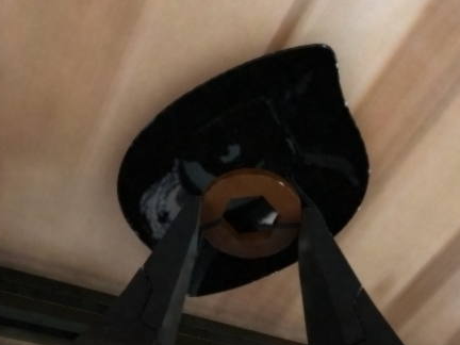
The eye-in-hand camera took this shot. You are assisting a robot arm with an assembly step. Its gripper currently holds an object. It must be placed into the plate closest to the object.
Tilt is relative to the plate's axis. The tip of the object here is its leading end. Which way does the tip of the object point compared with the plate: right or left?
Right
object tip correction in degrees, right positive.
-9
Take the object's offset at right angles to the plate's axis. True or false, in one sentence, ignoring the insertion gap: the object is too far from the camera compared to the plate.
True, it is too far from the camera.
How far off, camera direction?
6.8 mm too far from the camera.
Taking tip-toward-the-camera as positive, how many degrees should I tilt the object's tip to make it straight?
2 degrees
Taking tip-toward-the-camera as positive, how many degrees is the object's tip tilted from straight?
-2 degrees
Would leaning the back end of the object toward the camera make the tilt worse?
Yes
